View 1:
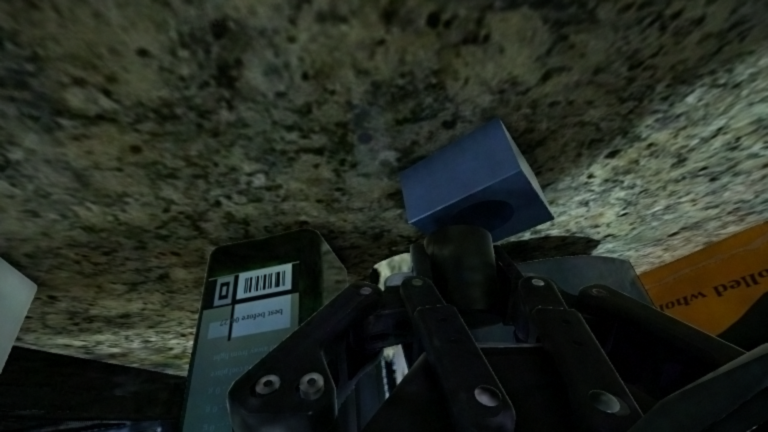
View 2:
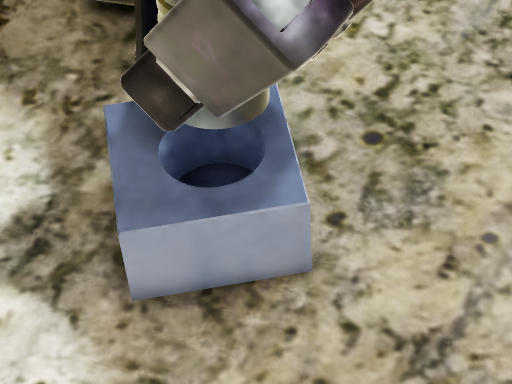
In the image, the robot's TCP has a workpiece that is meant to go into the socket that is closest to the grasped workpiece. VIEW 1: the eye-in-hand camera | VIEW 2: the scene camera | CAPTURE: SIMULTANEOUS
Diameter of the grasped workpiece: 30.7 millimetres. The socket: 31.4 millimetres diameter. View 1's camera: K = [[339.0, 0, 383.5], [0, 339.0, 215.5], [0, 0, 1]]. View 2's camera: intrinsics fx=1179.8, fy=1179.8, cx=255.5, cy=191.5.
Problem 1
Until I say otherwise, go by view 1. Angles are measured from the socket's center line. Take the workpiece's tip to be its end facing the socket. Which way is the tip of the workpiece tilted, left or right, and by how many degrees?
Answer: Right, 8 degrees
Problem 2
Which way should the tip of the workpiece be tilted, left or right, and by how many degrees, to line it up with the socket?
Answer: Left, 8 degrees
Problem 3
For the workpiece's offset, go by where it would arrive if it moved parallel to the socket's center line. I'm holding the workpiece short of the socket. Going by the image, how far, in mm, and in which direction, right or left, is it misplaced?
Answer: 13 mm, left
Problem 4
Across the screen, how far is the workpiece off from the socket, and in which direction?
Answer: 13 mm to the left
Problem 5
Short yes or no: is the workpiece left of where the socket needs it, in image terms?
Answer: Yes
